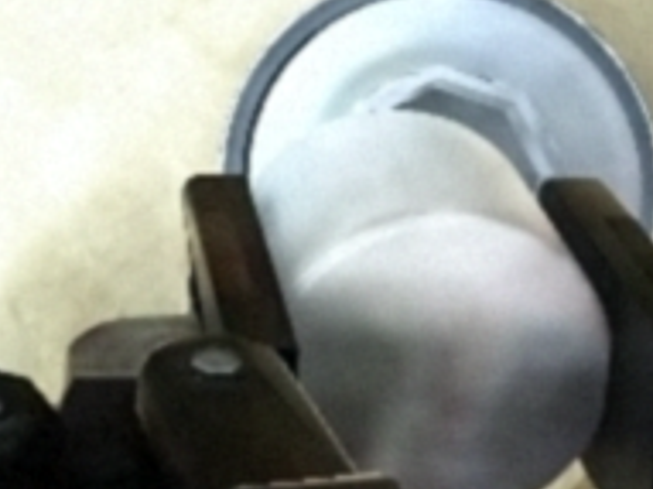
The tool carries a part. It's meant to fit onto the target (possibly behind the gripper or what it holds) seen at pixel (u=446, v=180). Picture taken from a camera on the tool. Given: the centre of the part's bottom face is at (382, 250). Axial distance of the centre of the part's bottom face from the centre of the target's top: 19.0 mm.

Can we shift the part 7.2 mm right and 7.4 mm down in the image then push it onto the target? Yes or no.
No. That move goes the wrong way. Tilt the part's tail end 10.9° left and 24.7° up in the image, pivoting on its leading end. Move the part 7.2 mm right and 7.4 mm up in the image. Then push it straight on.
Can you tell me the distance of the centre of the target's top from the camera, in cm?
19.6 cm
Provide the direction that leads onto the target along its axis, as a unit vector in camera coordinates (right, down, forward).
[0.21, 0.13, 0.97]
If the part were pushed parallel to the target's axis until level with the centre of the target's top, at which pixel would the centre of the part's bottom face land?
(384, 244)
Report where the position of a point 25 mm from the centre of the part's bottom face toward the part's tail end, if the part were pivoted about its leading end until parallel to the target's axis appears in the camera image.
(379, 261)
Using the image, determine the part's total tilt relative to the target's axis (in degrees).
27.3°
